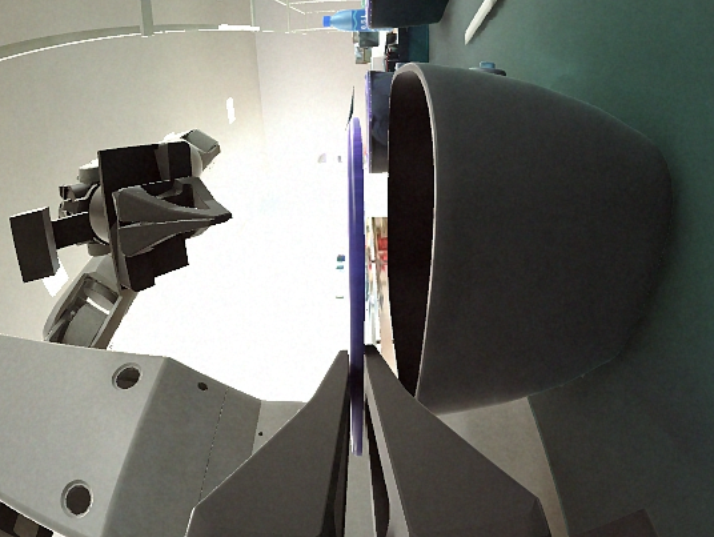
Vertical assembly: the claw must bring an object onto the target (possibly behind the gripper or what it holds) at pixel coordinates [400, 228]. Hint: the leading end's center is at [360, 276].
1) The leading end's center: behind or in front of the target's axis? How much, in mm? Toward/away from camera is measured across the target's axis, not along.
Hard to tell from this view: somewhere between 1.0 mm in front and 18.0 mm behind. A closer look or another angle would help.

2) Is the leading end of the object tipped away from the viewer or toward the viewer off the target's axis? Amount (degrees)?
1 degree away

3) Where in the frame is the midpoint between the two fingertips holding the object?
[356, 361]

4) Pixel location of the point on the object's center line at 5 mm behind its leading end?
[349, 276]

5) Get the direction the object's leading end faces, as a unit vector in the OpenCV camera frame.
[1.00, -0.01, 0.00]

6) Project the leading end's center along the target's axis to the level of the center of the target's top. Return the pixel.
[399, 276]

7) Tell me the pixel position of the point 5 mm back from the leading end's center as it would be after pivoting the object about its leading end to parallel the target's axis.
[349, 277]

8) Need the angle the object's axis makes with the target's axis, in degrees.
1
